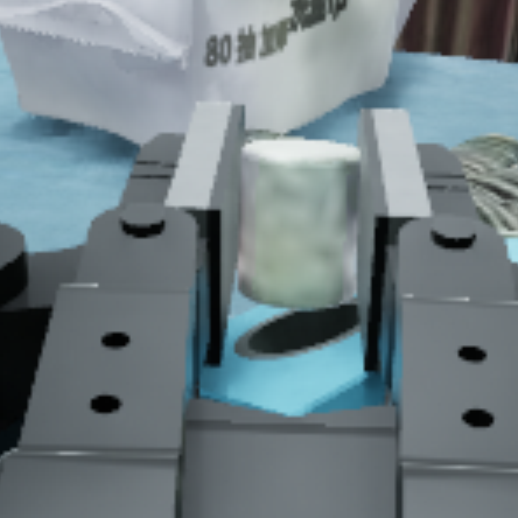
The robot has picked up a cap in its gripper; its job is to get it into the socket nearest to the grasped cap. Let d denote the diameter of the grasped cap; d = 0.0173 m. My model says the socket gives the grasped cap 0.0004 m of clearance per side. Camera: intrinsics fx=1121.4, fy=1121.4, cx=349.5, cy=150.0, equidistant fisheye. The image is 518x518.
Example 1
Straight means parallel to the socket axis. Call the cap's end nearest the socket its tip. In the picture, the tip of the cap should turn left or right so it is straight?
right
